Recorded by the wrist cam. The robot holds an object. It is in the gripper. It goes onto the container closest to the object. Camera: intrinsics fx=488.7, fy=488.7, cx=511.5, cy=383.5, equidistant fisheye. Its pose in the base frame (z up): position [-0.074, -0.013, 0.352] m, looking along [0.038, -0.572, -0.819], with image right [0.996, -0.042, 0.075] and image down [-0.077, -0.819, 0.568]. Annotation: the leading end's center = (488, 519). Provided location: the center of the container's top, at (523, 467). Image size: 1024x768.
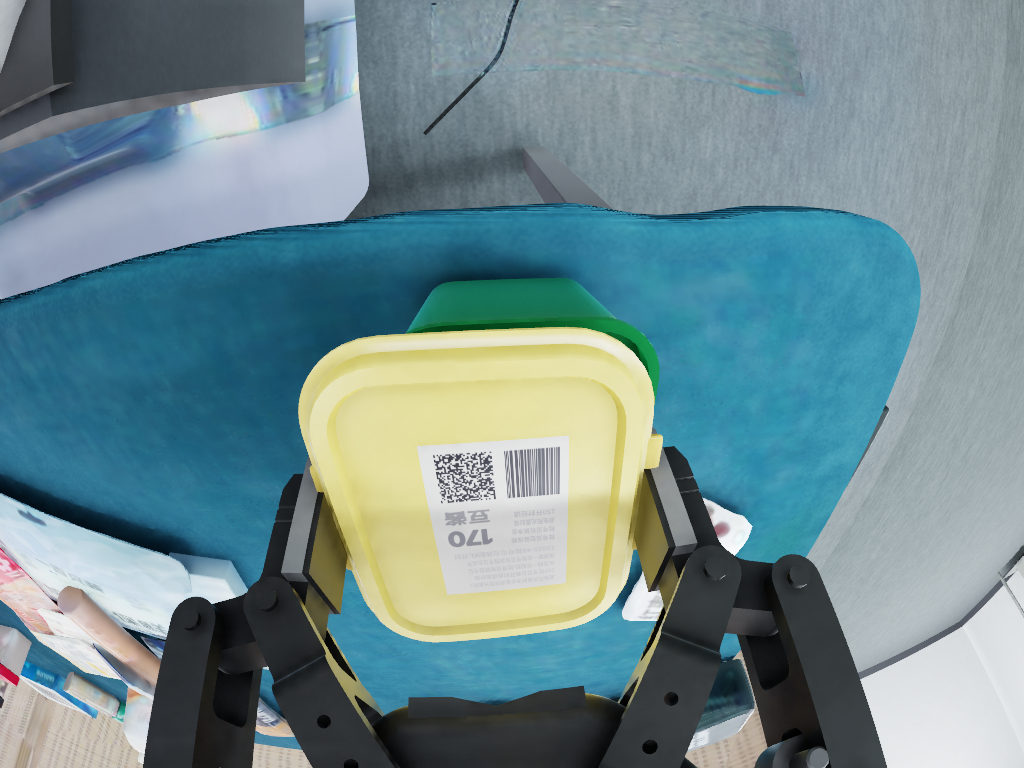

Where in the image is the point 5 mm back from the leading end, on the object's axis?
(489, 533)
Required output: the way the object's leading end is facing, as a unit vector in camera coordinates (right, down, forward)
[-0.07, -0.46, 0.89]
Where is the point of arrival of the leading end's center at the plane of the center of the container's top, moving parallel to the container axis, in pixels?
(485, 453)
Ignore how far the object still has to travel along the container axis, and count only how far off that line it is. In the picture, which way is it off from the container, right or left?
left
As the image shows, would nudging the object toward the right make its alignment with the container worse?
No
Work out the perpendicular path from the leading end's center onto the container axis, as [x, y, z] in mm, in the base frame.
[10.5, -6.5, 0.0]
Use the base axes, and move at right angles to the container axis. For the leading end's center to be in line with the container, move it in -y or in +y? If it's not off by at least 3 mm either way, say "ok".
-y
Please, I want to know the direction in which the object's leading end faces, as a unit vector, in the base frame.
[0.00, -0.13, -0.99]
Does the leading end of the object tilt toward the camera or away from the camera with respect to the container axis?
Away
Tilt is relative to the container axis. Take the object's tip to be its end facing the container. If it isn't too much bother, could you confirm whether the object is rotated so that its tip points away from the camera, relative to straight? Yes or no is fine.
Yes
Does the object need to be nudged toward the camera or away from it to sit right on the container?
Away from it
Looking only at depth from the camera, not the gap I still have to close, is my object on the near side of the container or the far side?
It's on the near side.
